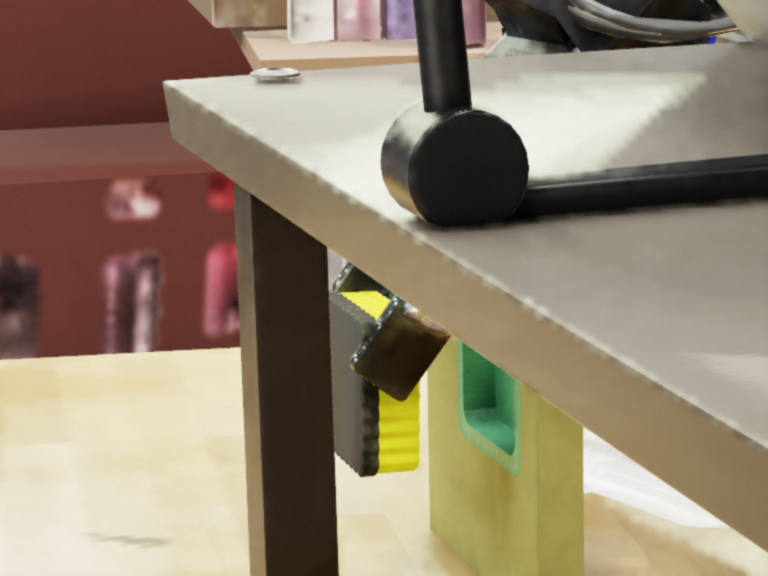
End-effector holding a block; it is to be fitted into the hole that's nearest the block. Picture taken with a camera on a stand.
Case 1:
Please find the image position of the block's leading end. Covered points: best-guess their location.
(397, 379)
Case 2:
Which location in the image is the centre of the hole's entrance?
(487, 362)
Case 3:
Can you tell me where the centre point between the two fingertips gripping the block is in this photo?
(347, 373)
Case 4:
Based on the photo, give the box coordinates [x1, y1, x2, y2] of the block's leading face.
[375, 288, 421, 474]
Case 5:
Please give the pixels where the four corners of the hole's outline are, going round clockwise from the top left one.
(461, 270), (513, 300), (515, 459), (463, 420)
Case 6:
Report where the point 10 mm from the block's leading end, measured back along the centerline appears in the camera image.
(367, 381)
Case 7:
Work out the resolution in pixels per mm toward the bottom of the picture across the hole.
3.1
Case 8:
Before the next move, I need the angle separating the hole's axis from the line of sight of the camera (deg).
72
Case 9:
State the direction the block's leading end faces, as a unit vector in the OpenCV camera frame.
[0.96, -0.05, 0.28]
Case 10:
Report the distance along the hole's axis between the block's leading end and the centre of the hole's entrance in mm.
31 mm
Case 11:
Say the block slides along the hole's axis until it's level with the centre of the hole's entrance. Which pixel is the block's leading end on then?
(488, 370)
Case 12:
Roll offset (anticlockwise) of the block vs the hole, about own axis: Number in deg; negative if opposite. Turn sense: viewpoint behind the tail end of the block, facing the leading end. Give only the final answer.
0
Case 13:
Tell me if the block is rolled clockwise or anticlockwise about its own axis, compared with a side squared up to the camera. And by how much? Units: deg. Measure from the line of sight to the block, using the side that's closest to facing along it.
14° clockwise
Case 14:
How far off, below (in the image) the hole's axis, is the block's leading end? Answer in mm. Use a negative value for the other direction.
3
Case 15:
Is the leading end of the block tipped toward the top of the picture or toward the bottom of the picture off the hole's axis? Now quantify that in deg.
1° down
